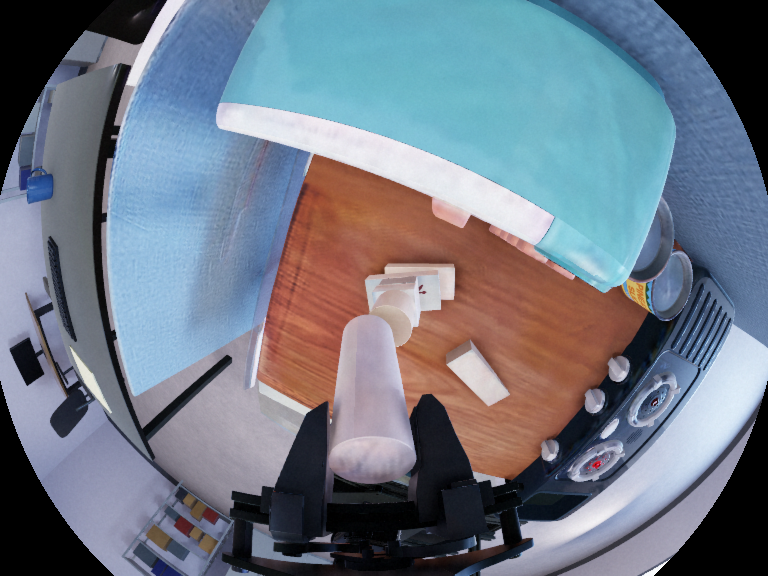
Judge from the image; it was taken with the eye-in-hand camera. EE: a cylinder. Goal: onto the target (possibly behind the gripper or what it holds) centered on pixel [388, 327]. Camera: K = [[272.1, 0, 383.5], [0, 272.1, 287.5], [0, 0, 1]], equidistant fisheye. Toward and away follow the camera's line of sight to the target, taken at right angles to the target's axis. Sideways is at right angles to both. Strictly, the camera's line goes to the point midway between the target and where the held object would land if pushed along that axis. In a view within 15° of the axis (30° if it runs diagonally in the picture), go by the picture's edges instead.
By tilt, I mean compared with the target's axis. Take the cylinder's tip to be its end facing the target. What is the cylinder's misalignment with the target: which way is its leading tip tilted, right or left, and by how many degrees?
Left, 13.5 degrees
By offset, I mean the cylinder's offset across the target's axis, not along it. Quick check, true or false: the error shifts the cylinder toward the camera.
False
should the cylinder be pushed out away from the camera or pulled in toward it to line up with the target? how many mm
pulled in toward the camera, 6 mm
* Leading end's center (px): (367, 336)
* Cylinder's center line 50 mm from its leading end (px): (369, 391)
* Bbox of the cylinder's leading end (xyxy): [342, 314, 392, 357]
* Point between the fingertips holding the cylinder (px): (369, 408)
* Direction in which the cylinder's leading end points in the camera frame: [-0.07, -0.33, 0.94]
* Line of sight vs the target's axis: 28.7°
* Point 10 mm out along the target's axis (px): (385, 335)
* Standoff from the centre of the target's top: 9 mm
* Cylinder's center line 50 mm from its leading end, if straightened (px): (341, 389)
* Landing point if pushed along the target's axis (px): (371, 329)
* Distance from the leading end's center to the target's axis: 11 mm
